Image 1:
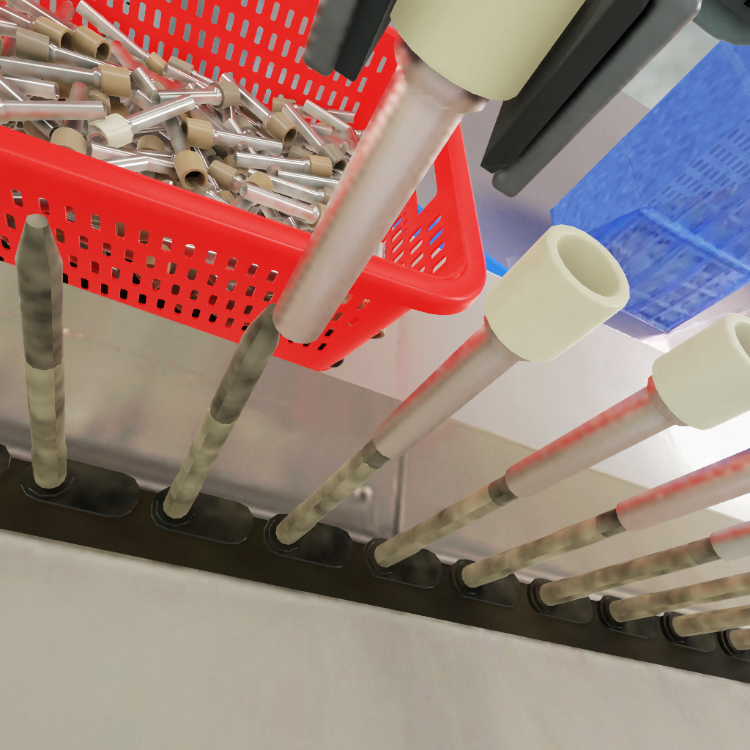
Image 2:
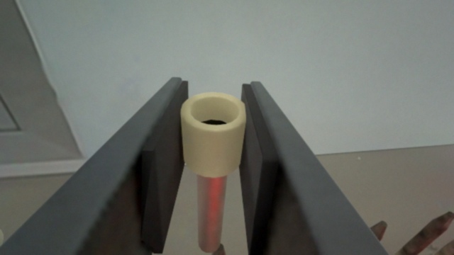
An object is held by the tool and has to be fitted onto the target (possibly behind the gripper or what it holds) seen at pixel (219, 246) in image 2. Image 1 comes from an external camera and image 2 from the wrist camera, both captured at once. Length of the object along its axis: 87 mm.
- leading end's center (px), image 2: (209, 241)
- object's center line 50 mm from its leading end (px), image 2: (211, 182)
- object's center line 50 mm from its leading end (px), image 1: (401, 142)
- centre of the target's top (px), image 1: (275, 310)
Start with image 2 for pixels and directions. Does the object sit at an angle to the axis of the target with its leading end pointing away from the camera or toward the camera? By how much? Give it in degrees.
away, 1°
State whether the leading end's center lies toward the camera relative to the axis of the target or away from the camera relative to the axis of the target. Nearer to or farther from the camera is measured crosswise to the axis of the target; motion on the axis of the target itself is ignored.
away
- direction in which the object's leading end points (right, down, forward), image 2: [-0.07, 0.78, 0.62]
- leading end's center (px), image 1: (297, 322)
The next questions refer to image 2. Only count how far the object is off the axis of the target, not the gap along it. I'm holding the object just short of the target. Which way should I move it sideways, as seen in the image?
Right.
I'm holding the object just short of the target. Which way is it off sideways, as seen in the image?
Left.
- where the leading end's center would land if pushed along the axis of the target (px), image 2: (209, 243)
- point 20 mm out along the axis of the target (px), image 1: (304, 252)
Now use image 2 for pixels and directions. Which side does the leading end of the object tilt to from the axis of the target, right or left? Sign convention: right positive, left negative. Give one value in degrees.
0
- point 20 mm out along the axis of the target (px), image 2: (221, 227)
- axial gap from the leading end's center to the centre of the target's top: 2.0 mm
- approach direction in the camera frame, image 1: [-0.44, 0.50, 0.75]
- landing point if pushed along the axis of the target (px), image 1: (294, 326)
